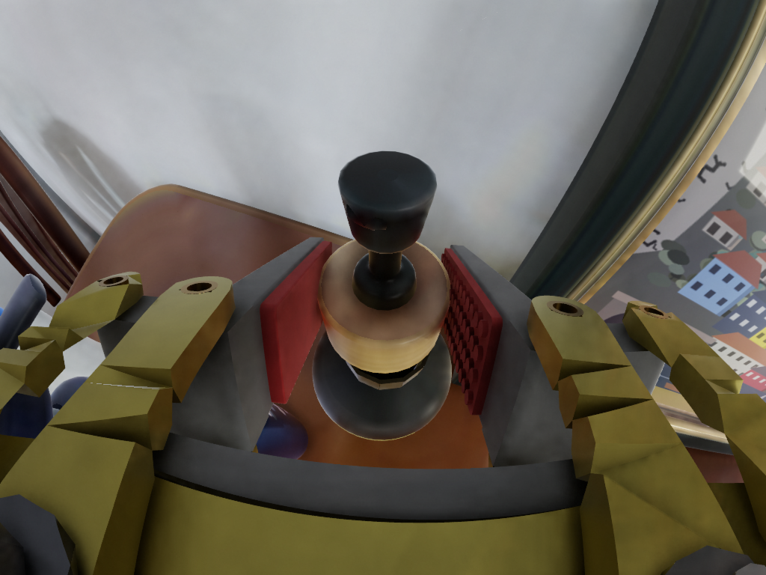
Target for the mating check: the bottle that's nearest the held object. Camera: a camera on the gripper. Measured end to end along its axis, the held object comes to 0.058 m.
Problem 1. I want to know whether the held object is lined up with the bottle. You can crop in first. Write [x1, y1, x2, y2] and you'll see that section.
[260, 150, 600, 490]
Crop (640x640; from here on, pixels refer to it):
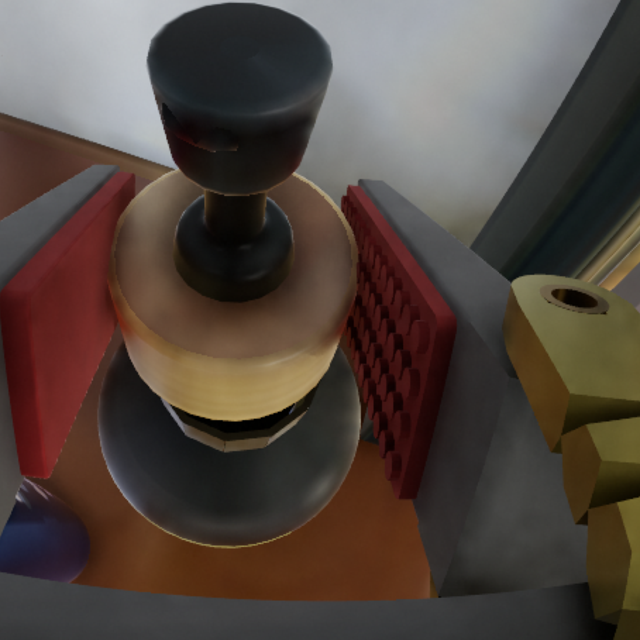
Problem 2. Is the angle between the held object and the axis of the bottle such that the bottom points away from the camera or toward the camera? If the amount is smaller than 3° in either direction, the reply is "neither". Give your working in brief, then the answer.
If it were straight, the held object would be seen about 18° from end-on
It's seen about 28° from end-on
Its back end leans 28 - 18 = 10° away from the camera, so its bottom points toward the camera
Answer: Toward
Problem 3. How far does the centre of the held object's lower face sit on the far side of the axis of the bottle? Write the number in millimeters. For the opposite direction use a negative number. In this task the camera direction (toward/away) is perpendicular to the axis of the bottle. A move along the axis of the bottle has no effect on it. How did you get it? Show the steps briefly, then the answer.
Bottom at (231, 321), bottle at (238, 354)
Gap along the axis ≈ 6.4 mm
Pushed straight on, it lands at (230, 332)
Its miss has a component of 21.3 px away from the camera
Scale that way ≈ 5.26 px/mm
Offset = 21.3 / 5.26 = 4.0 mm
Answer: 4.0
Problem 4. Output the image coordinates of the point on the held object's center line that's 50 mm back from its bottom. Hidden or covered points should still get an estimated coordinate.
(238, 104)
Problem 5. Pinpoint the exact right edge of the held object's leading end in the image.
(337, 332)
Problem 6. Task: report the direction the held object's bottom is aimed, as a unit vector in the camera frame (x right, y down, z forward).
[-0.02, 0.55, 0.83]
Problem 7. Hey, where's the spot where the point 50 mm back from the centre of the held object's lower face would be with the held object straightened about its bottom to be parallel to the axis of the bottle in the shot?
(245, 168)
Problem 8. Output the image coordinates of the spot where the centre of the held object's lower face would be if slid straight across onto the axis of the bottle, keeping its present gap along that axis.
(239, 345)
